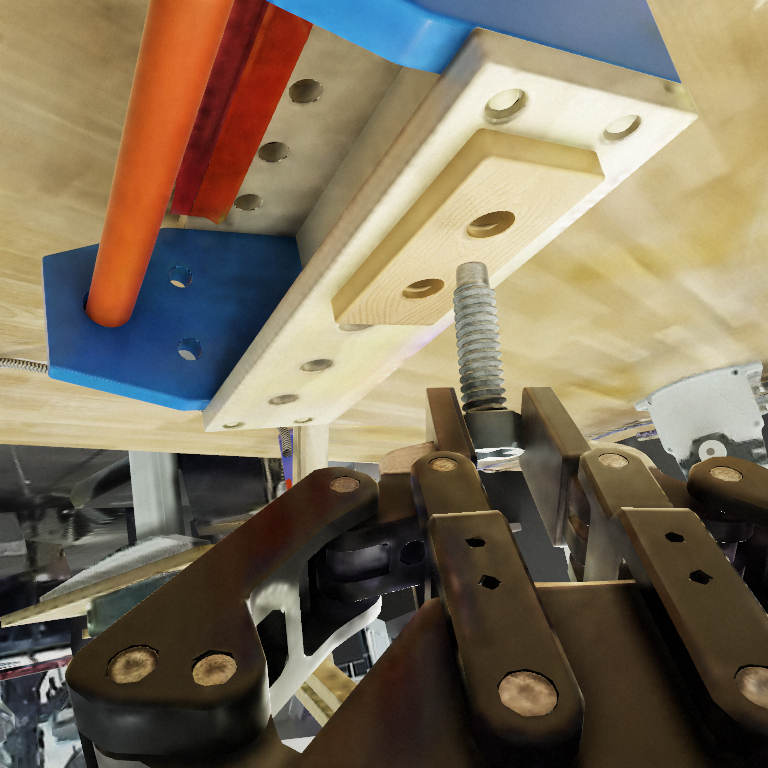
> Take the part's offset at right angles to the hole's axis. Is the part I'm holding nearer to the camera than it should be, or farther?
It's nearer than it should be.
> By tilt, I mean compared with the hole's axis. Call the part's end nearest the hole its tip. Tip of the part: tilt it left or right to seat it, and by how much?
Left by 9°
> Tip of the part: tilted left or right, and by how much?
Right by 9°
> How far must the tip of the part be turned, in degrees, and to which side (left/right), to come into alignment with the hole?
9 degrees, left
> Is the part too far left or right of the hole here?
left
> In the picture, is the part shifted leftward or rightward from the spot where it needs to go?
It's shifted leftward.
